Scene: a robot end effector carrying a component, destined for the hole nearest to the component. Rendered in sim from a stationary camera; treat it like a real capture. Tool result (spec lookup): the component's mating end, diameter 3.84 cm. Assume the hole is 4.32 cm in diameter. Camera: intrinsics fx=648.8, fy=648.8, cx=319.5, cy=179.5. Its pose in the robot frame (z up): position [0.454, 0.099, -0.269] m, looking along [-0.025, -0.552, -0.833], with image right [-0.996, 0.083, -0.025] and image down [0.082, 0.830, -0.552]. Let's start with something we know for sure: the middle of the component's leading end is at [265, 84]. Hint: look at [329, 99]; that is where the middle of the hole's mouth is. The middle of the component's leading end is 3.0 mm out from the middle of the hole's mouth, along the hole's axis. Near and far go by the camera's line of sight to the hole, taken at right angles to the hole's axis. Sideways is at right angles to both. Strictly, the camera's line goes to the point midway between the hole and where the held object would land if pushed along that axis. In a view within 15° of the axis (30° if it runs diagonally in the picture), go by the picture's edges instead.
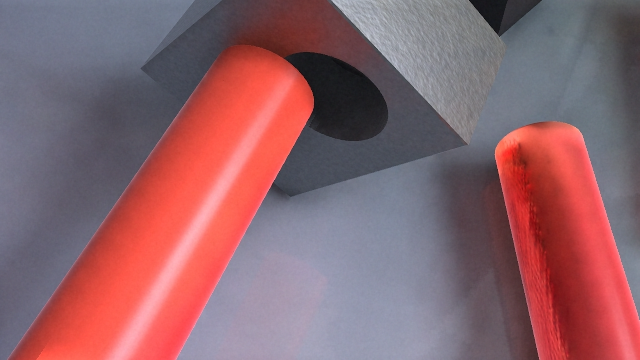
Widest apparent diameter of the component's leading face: 109 px
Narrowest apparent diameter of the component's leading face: 62 px
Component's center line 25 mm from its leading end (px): [232, 136]
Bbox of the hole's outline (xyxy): [273, 51, 388, 140]
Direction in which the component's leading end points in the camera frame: [0.40, -0.77, 0.50]
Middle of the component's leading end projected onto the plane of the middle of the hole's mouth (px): [269, 79]
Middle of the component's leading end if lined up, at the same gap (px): [326, 105]
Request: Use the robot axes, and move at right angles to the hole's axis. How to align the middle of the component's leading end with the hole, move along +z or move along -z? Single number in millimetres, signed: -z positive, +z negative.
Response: 0
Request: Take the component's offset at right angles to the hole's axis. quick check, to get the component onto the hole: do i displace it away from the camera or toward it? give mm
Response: toward the camera, 9 mm
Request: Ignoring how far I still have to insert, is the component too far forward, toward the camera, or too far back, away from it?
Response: It's too far back.
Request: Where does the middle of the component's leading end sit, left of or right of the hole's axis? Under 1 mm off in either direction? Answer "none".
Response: Left
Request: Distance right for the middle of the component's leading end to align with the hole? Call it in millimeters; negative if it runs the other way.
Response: 22
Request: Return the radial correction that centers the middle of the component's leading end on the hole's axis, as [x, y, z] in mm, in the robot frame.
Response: [-20.4, 11.2, -0.4]
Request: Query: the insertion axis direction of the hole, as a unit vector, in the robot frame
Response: [-0.48, -0.88, 0.00]
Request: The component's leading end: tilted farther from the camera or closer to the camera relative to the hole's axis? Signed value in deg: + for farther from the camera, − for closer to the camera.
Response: 0
